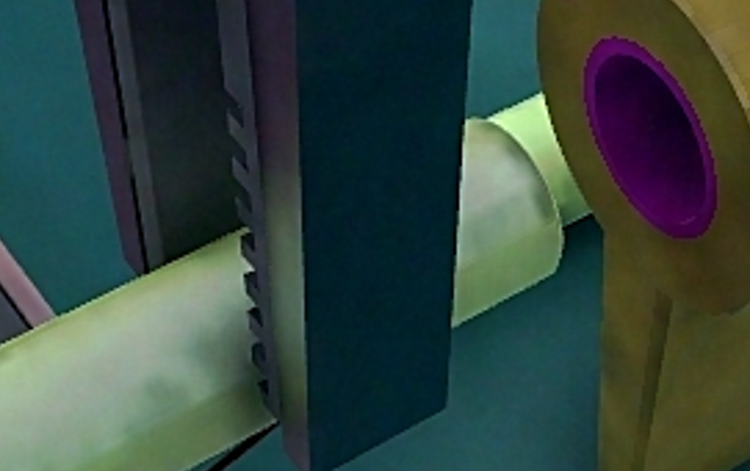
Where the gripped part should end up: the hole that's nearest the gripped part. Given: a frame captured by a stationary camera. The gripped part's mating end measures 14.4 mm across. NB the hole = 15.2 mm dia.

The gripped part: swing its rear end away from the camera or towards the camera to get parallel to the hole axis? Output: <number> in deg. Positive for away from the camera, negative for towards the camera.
-1

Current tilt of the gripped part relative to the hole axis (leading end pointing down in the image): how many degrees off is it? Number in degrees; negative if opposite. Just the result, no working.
-1

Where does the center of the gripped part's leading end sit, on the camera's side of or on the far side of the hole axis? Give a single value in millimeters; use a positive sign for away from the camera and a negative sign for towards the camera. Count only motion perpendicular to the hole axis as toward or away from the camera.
4.9

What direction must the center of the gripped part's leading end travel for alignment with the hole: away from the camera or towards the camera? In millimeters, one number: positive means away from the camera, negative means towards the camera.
-4.9
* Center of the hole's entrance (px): (648, 140)
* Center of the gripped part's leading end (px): (519, 192)
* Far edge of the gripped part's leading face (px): (489, 207)
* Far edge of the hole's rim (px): (610, 158)
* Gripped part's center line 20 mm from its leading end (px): (312, 298)
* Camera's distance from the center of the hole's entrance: 17.4 cm
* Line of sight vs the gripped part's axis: 66°
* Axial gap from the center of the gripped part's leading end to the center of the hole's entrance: 10.5 mm
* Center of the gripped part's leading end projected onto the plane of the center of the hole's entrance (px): (620, 144)
